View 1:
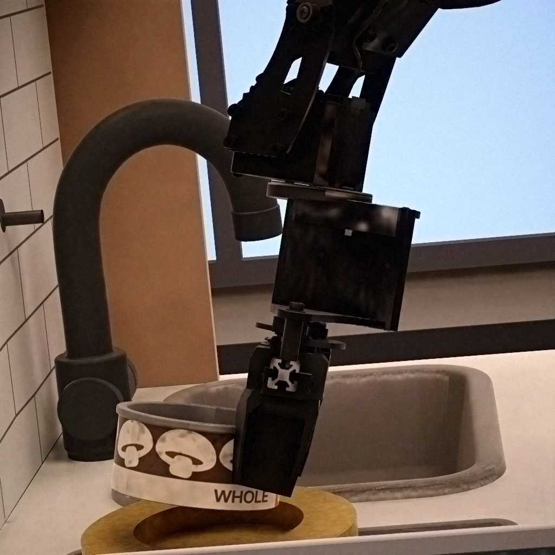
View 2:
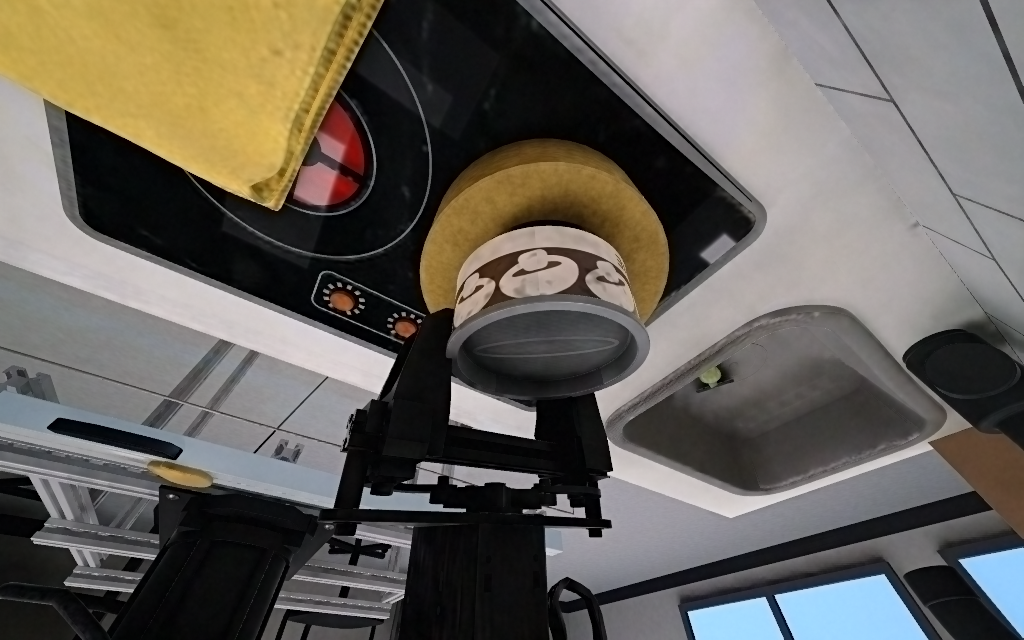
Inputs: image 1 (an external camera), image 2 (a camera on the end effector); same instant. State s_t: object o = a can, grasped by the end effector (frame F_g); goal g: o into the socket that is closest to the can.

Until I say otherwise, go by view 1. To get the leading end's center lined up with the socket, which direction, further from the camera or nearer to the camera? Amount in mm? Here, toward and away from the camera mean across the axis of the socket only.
Further, 7 mm
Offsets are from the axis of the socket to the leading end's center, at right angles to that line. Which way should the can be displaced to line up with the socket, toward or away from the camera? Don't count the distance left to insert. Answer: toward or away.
away
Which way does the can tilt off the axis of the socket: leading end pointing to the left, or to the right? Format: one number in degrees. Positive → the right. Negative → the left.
-12.2
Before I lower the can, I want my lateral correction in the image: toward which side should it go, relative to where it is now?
The right.
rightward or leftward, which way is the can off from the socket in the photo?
leftward
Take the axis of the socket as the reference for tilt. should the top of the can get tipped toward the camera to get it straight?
yes
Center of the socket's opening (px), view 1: (218, 523)
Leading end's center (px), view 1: (194, 495)
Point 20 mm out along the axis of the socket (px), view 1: (213, 472)
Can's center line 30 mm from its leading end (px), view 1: (203, 416)
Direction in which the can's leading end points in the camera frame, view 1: [-0.11, 0.99, 0.04]
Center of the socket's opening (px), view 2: (542, 290)
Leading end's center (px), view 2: (540, 291)
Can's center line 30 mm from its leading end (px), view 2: (546, 360)
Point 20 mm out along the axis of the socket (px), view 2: (546, 321)
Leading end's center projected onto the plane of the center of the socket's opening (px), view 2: (538, 271)
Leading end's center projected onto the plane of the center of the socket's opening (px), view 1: (198, 530)
